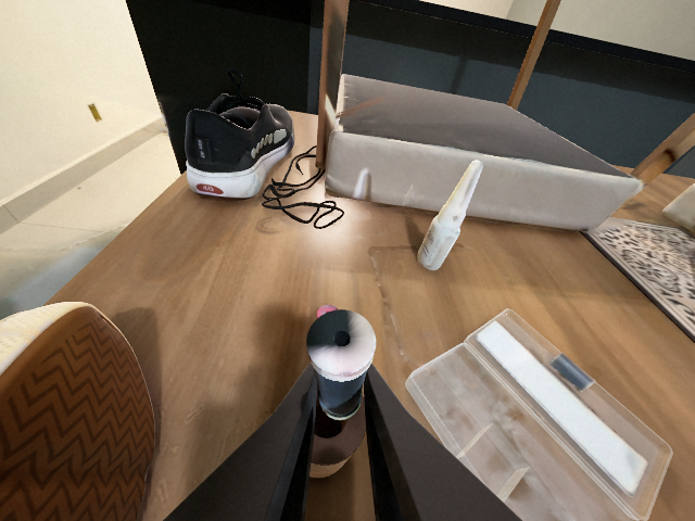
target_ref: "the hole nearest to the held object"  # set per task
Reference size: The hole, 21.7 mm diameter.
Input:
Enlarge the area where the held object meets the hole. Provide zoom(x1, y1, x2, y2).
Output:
zoom(230, 280, 420, 470)
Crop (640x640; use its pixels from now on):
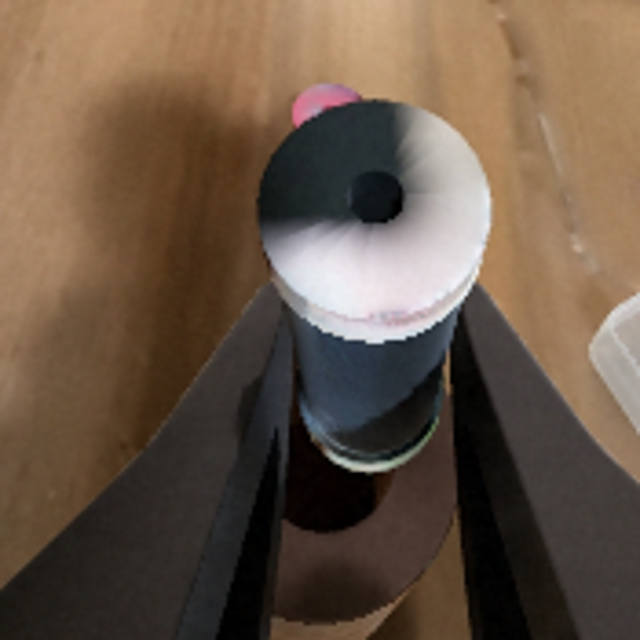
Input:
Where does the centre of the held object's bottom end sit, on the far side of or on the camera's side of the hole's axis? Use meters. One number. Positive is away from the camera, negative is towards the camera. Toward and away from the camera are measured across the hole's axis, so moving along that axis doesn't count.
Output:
0.0044
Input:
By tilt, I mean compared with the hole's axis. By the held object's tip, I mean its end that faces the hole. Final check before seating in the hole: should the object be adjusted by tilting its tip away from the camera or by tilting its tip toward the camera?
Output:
It should be adjusted by tilting its tip 6° toward the camera.
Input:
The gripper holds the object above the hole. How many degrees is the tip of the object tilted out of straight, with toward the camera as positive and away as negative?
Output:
-6°
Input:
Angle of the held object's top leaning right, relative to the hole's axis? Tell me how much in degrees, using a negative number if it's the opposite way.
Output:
-5
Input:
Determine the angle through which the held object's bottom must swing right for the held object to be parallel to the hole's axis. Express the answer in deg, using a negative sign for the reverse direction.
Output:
-5
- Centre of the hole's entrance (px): (326, 446)
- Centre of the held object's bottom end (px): (370, 390)
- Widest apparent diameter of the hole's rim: 162 px
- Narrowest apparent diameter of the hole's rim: 143 px
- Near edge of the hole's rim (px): (298, 527)
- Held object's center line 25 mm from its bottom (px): (371, 333)
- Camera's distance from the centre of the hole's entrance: 15.1 cm
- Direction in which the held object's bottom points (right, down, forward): [-0.03, 0.67, 0.74]
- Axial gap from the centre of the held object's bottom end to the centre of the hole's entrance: 0.0157 m
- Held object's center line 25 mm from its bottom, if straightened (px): (397, 319)
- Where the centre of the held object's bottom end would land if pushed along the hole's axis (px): (357, 425)
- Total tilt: 8 deg
